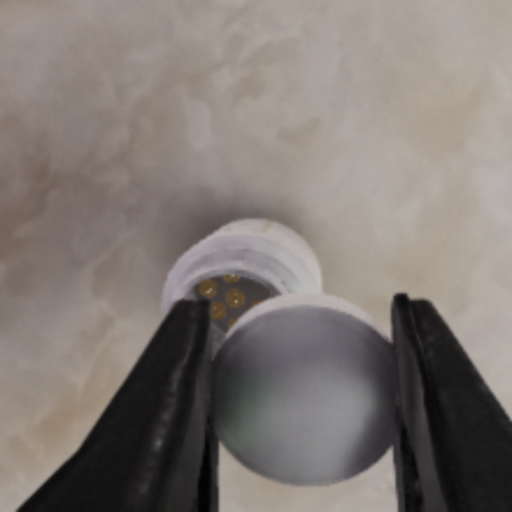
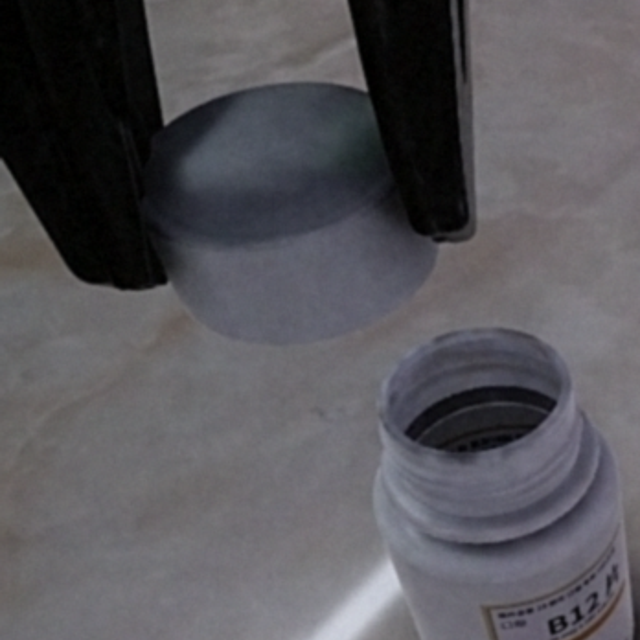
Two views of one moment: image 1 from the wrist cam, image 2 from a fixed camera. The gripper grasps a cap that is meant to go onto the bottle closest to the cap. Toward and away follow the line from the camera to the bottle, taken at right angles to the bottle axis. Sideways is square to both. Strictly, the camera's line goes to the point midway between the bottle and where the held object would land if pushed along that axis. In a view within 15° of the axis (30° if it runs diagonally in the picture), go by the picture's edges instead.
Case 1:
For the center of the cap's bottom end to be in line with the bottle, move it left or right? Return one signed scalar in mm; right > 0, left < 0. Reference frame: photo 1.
-14.5
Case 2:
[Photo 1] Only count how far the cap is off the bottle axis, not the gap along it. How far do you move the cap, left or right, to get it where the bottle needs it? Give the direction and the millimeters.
14.5 mm left
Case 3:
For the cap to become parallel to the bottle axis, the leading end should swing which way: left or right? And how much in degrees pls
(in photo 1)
0 deg
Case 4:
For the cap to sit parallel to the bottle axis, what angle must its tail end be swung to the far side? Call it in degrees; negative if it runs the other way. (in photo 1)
3
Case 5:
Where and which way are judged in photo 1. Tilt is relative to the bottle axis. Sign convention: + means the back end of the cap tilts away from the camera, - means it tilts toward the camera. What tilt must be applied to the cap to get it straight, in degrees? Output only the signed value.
+3
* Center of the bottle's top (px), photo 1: (230, 330)
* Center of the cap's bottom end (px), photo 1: (306, 378)
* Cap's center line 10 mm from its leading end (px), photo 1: (306, 395)
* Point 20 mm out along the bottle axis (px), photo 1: (215, 359)
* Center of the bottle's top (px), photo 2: (474, 388)
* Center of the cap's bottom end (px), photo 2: (311, 256)
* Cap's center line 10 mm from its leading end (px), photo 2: (281, 179)
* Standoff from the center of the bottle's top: 20.7 mm
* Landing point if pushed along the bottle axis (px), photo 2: (359, 392)
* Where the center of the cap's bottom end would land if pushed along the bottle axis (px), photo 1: (308, 345)
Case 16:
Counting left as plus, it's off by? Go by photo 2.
13.8 mm
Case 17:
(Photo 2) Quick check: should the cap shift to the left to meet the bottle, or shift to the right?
It should shift to the right.
